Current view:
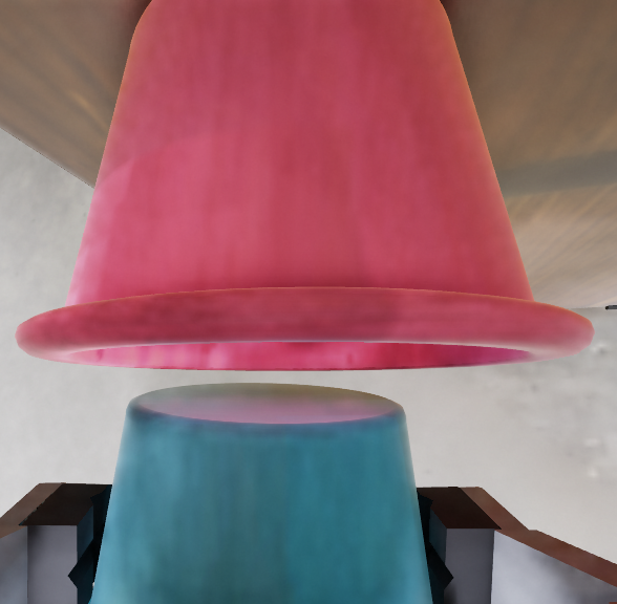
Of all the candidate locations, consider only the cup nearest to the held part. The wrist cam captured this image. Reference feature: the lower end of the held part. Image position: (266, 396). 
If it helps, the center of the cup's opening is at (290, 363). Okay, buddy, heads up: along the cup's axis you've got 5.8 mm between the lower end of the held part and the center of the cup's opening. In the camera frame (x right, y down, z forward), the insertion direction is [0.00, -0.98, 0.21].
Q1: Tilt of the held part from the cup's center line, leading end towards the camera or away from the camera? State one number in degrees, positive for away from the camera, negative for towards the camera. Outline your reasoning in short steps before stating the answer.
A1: If it were straight, the held part would be seen about 92° from end-on
It's seen about 98° from end-on
Its rear end leans 98 - 92 = 6° away from the camera, so its leading end points towards the camera
Final answer: -6

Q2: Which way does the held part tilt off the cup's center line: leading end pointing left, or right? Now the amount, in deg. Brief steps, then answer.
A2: Leading end at (266, 396)
30 mm back along its center line: (263, 543)
If it were straight, that would be at (266, 551)
The difference has a component of 3.6 px left
At about 4.9 px/mm, that's 3.6 / 4.9 = 0.7 mm
Its rear end leans asin(0.7 / 30) = 1° that way, so its leading end points right
Final answer: 1° right

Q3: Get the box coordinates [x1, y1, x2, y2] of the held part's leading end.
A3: [127, 382, 404, 426]

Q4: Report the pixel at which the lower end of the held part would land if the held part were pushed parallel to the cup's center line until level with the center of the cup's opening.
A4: (266, 369)

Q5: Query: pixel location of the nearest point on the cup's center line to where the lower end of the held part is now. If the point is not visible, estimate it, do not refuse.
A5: (291, 403)
